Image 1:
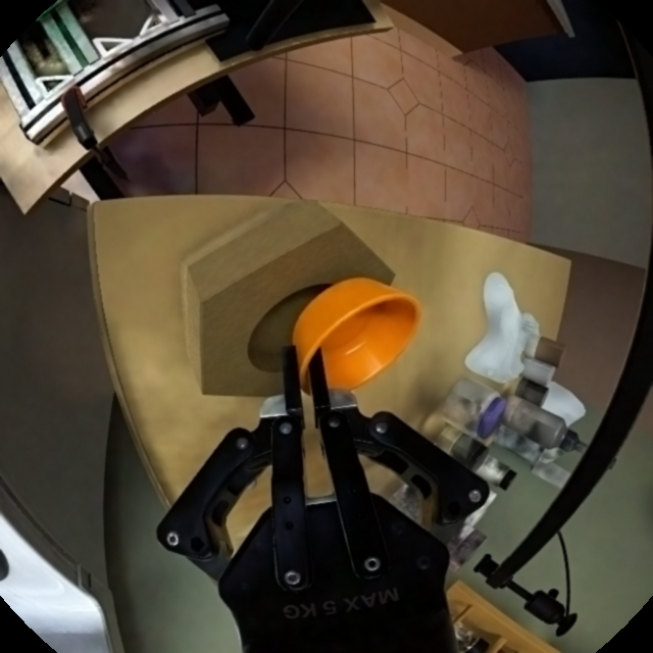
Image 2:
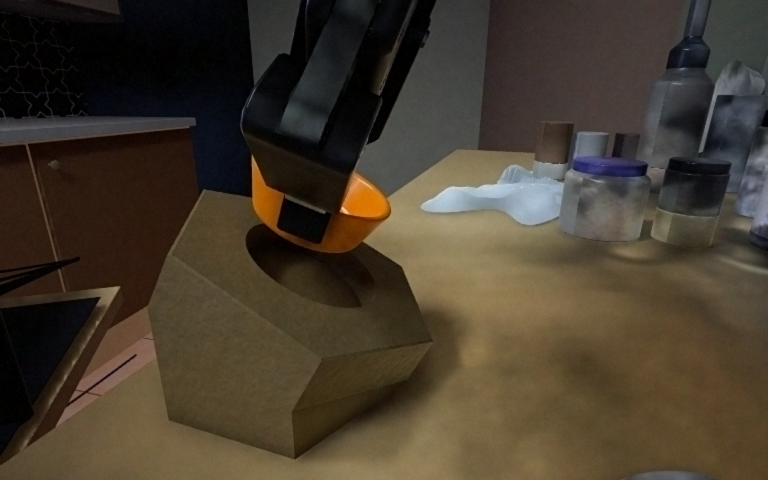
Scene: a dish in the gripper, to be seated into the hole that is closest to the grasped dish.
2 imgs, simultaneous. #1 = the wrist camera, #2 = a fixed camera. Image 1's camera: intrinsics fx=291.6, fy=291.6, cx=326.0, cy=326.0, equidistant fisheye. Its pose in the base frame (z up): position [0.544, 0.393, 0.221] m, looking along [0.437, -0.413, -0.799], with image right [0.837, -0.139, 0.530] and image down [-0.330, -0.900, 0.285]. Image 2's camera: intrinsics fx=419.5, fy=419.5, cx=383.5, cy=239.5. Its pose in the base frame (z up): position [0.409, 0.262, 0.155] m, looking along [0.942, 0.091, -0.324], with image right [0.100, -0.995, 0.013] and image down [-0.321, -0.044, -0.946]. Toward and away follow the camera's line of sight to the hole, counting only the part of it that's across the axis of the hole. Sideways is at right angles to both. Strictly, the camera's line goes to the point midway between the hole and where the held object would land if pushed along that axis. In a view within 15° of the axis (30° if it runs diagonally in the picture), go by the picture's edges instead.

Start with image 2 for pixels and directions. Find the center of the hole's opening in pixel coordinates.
(314, 261)
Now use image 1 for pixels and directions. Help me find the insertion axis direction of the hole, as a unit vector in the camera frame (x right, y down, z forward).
[-0.53, -0.67, 0.52]
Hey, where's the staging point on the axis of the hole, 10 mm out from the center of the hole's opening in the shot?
(311, 344)
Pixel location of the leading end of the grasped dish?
(338, 319)
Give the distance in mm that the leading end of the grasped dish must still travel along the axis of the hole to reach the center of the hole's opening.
11 mm
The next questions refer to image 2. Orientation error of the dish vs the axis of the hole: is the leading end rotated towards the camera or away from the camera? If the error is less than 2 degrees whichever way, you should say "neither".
Away
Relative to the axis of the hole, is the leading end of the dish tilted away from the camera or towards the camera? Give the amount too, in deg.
Away, 3.1 degrees
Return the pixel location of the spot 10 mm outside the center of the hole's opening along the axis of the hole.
(322, 246)
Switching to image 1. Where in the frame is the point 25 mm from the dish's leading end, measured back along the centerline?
(362, 349)
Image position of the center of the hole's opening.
(303, 332)
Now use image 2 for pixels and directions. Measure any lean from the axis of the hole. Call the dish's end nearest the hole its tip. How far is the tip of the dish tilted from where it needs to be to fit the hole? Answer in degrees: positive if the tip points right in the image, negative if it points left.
+2.2°
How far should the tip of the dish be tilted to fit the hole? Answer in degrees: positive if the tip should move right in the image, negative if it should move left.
-2.2°
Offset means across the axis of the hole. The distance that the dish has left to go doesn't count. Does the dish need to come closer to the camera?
Yes.
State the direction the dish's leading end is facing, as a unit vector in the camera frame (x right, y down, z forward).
[-0.44, 0.81, 0.38]
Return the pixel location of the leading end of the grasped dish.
(306, 222)
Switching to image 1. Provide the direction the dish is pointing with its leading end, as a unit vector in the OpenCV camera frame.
[-0.49, -0.67, 0.56]
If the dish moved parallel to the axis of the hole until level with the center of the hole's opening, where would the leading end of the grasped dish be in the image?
(329, 307)
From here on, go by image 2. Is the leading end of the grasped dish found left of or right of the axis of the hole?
Left
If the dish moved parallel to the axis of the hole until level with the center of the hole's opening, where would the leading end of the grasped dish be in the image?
(298, 238)
